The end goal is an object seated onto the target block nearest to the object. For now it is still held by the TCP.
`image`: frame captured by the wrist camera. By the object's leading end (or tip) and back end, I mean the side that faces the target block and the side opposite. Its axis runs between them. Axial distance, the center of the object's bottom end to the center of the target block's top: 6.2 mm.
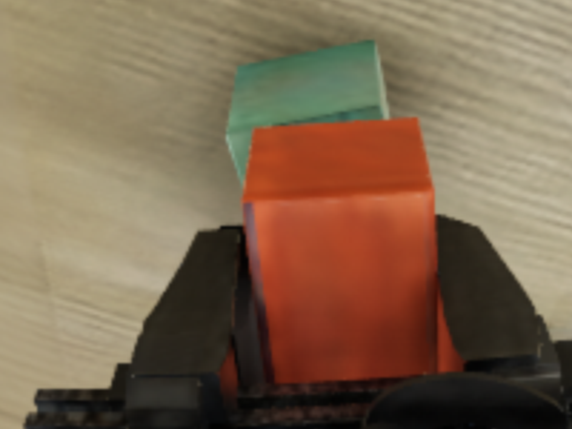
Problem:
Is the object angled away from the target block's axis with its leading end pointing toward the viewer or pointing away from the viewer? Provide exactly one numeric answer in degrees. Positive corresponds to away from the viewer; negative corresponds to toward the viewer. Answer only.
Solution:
+9

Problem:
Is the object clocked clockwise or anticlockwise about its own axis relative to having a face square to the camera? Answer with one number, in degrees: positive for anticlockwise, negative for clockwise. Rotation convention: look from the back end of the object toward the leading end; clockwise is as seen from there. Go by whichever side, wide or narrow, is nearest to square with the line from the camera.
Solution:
+2

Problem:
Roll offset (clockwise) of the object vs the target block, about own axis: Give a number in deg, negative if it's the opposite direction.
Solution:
+9

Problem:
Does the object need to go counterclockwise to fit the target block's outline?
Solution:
Yes

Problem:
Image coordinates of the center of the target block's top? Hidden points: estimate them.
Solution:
(336, 243)

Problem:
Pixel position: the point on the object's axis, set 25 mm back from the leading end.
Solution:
(348, 331)

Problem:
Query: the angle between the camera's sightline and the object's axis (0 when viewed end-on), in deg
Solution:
30°

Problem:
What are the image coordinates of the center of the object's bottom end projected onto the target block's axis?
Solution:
(337, 262)

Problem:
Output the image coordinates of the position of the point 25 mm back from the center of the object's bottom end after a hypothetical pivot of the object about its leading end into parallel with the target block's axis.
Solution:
(348, 348)

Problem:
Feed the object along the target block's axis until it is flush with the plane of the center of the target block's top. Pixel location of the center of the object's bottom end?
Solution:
(345, 242)

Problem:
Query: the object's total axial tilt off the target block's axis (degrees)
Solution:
9°
